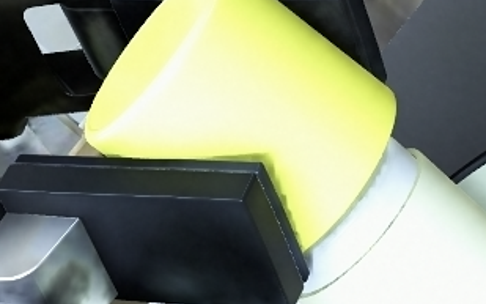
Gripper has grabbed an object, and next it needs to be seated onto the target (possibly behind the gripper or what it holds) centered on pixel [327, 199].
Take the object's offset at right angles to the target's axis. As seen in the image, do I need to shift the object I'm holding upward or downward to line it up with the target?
downward

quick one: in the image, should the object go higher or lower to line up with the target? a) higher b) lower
b

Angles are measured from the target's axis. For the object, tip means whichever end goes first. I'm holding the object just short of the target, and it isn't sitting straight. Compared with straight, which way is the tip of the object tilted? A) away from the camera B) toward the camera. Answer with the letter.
A

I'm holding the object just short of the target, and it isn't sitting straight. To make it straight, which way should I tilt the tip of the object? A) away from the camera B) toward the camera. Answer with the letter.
B

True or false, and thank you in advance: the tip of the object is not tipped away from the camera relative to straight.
False

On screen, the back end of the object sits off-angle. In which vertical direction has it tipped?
Down

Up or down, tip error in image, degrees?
Up 4°

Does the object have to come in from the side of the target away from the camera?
No
